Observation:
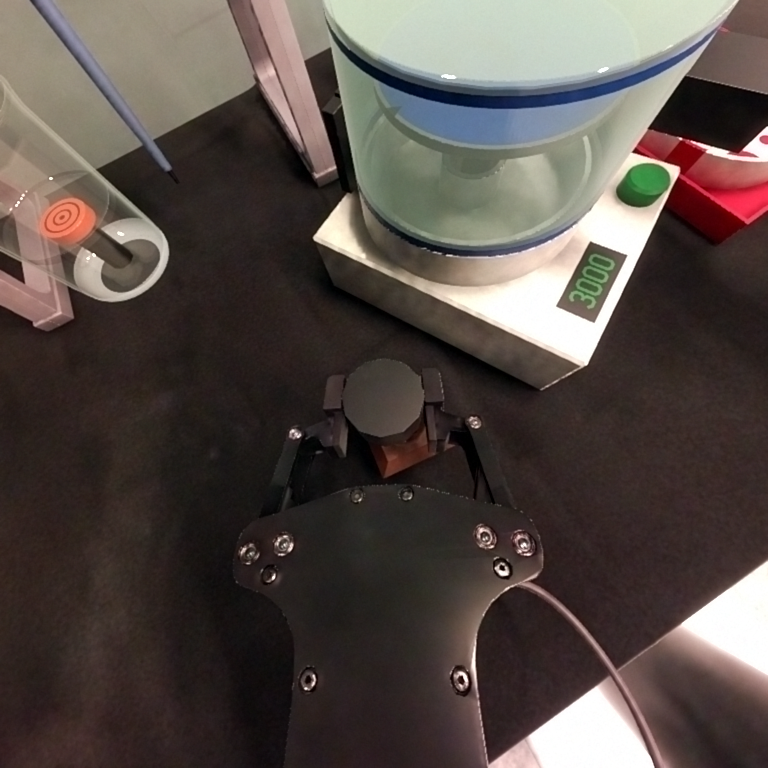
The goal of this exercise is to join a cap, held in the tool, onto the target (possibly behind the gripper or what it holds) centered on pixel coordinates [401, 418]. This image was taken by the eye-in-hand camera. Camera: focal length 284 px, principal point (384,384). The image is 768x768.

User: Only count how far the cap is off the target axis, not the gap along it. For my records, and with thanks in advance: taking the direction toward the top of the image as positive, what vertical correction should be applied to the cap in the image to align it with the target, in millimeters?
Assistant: -2.9 mm

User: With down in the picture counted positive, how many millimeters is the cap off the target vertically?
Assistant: -2.9 mm

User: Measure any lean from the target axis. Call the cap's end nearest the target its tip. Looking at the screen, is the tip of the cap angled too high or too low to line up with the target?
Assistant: Too low

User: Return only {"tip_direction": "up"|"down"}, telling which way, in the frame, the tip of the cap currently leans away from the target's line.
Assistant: {"tip_direction": "down"}

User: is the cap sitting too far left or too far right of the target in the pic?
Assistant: too far left
